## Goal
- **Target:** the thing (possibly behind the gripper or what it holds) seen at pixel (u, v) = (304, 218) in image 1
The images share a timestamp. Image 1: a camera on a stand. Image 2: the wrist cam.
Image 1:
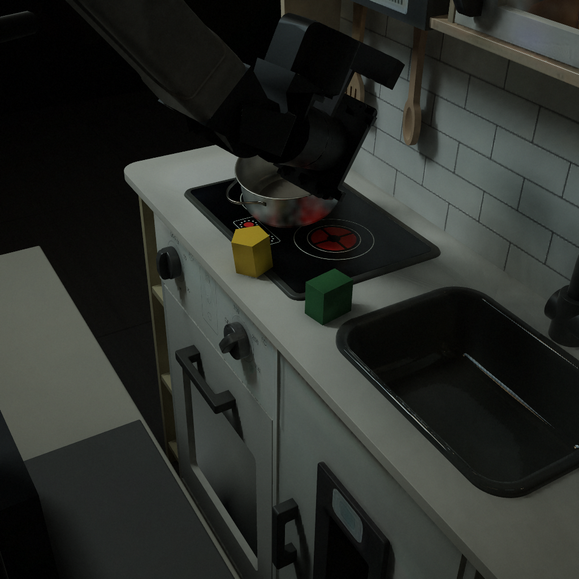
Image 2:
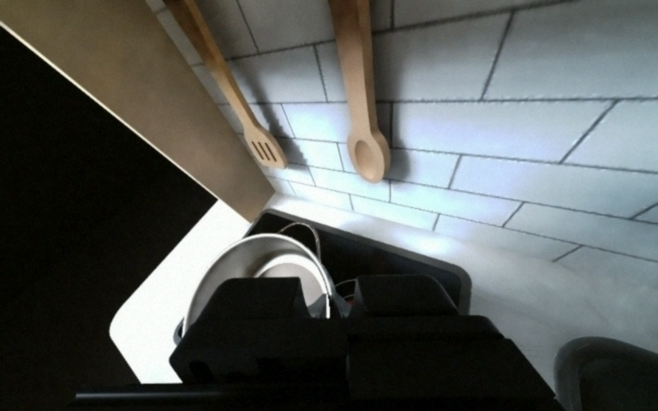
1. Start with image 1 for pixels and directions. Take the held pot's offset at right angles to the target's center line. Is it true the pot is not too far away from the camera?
No

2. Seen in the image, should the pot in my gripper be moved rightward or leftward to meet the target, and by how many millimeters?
Rightward, 15 mm

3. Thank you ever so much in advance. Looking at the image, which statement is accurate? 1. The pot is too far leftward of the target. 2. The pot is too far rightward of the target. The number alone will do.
1

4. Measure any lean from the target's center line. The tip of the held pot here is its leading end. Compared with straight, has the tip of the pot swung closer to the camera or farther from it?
farther

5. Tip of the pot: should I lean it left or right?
Left.

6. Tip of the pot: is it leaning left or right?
Right.

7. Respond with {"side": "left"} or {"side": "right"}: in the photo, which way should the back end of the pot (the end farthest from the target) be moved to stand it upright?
{"side": "right"}
